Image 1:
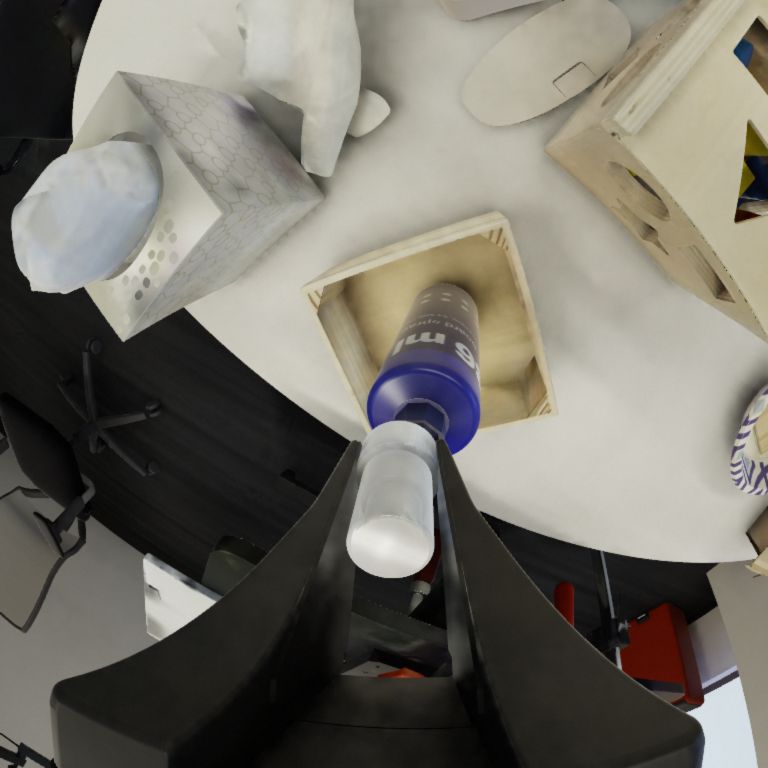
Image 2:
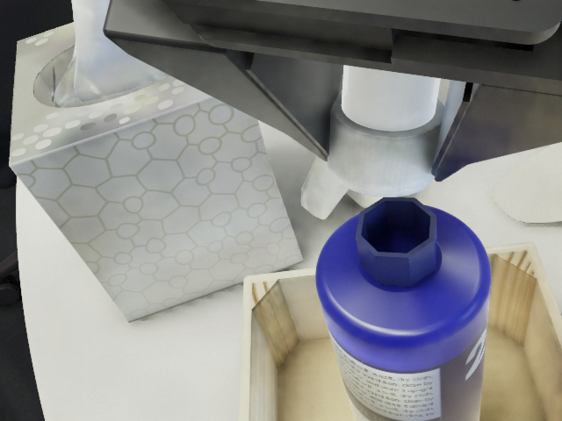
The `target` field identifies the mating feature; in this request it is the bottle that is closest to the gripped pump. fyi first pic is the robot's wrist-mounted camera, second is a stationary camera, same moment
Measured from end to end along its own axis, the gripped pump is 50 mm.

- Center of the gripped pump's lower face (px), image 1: (399, 456)
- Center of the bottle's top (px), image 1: (416, 442)
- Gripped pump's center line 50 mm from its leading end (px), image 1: (389, 548)
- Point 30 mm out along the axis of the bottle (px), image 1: (404, 494)
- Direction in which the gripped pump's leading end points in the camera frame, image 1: [0.08, -0.29, 0.95]
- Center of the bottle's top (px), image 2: (395, 225)
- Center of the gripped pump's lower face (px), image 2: (381, 164)
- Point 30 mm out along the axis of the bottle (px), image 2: (387, 143)
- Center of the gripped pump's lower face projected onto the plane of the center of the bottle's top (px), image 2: (386, 208)
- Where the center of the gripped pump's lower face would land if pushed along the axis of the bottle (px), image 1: (406, 429)
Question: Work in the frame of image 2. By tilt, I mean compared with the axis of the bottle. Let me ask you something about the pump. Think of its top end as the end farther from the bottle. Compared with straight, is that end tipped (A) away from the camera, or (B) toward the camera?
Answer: A
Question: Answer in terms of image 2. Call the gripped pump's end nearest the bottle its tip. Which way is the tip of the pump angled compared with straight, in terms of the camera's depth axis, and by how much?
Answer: Toward the camera, 9°
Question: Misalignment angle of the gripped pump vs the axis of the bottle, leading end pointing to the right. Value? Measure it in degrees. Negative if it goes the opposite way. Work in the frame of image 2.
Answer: -10
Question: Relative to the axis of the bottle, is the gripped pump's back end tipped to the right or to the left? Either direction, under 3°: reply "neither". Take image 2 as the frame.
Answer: Right
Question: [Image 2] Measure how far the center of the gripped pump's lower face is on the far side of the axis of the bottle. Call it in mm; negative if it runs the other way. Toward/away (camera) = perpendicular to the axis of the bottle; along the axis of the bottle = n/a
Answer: 7
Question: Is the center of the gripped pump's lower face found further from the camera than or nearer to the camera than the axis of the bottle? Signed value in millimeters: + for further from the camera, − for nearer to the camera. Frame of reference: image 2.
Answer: 7
